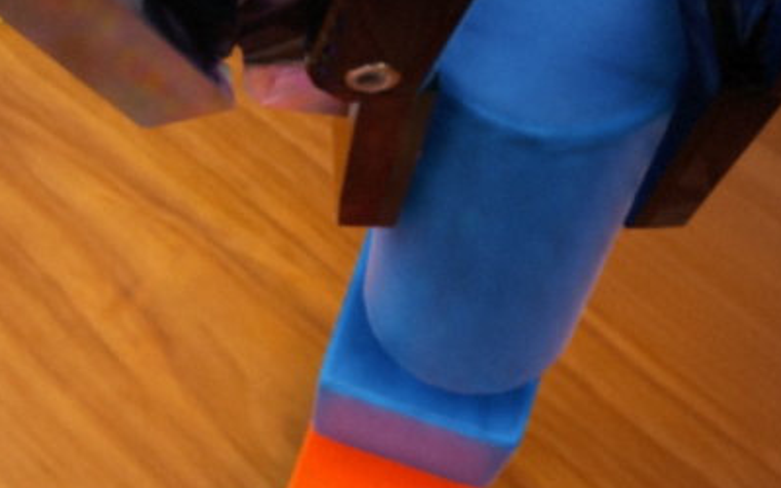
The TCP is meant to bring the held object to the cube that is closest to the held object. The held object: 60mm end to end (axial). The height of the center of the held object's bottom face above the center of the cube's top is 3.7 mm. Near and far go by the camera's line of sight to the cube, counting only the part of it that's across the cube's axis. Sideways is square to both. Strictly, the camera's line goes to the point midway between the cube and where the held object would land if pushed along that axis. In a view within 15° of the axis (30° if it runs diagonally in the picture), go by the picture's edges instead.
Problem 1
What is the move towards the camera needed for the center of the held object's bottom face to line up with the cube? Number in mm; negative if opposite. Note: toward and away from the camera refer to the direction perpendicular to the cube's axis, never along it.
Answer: 3.2
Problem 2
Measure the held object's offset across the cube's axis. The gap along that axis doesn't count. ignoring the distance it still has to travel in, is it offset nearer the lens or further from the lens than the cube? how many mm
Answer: further from the lens, 3.2 mm
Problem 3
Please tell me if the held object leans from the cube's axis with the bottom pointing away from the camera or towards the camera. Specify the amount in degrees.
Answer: towards, 9°
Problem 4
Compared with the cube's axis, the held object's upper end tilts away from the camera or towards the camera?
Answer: away
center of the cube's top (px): (446, 321)
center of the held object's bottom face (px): (469, 298)
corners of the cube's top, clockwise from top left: (376, 201), (574, 262), (521, 452), (315, 382)
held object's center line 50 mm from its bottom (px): (535, 85)
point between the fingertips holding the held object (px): (503, 156)
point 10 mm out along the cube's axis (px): (456, 299)
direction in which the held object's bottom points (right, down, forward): [0.02, 0.52, 0.85]
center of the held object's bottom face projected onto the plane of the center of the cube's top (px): (465, 306)
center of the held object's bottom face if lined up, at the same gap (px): (450, 313)
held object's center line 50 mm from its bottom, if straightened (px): (535, 146)
